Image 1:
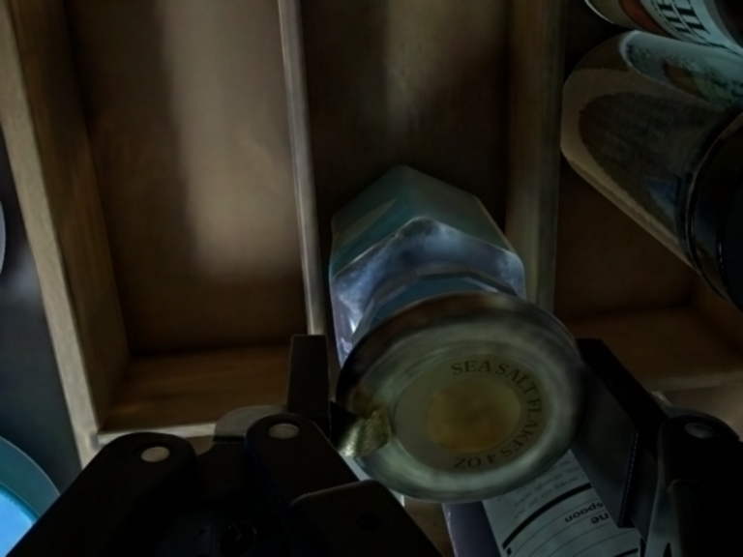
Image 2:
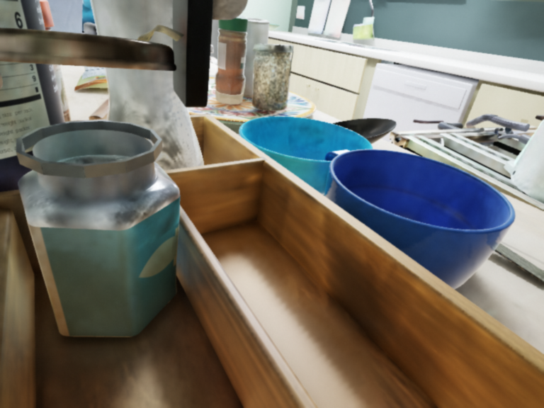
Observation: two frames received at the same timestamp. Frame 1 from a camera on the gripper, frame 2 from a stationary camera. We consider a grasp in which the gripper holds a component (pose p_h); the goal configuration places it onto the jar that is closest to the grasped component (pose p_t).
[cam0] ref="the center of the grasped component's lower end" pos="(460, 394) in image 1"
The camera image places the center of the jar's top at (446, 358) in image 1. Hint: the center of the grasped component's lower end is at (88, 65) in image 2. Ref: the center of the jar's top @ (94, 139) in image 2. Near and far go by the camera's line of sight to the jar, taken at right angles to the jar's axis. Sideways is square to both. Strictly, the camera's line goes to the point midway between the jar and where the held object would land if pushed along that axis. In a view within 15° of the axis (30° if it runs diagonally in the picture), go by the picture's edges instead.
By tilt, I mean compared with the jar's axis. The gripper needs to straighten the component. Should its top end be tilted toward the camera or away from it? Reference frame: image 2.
toward

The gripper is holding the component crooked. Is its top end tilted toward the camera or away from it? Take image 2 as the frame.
away

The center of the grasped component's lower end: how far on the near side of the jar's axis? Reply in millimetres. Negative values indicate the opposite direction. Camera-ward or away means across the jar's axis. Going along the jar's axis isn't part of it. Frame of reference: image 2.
5

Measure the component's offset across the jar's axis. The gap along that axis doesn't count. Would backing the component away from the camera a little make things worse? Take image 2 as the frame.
No

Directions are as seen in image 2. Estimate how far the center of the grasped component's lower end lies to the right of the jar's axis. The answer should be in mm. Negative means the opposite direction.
2

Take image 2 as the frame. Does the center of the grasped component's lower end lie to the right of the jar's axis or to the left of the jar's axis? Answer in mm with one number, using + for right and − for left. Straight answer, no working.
2
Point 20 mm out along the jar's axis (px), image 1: (463, 404)
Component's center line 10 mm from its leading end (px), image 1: (468, 428)
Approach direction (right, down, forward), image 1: [-0.09, -0.38, 0.92]
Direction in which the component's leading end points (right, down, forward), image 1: [-0.07, -0.52, 0.85]
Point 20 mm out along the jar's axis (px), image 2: (83, 78)
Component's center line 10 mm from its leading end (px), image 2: (83, 27)
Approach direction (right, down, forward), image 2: [-0.12, 0.86, 0.50]
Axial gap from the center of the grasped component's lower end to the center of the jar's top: 24 mm
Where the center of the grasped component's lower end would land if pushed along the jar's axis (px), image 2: (101, 144)
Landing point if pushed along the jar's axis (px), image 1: (439, 339)
